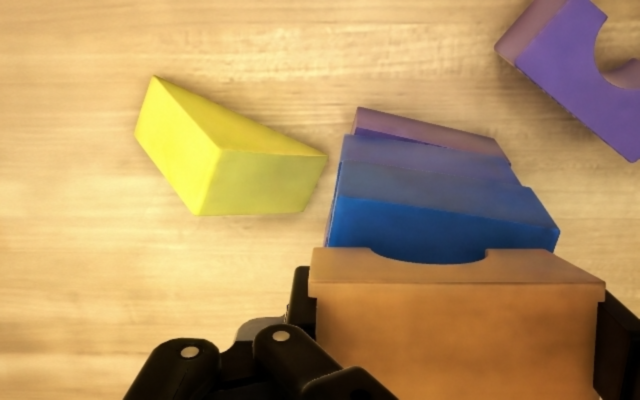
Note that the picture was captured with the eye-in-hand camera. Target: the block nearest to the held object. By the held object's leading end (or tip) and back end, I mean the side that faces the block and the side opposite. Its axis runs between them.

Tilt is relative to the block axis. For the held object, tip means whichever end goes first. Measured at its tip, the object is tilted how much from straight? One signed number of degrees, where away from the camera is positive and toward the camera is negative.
+15°
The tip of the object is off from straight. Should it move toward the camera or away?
toward
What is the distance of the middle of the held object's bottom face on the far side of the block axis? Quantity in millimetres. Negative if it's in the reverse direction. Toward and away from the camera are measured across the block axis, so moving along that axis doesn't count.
-12
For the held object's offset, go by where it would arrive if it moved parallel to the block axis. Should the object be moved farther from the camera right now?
Yes
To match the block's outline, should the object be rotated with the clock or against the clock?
with
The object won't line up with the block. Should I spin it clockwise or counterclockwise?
Spin it 8° clockwise.
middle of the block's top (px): (424, 302)
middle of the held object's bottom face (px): (427, 302)
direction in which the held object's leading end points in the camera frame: [0.01, -0.14, 0.99]
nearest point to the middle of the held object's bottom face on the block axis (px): (429, 331)
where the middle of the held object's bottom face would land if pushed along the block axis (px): (422, 275)
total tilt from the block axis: 16°
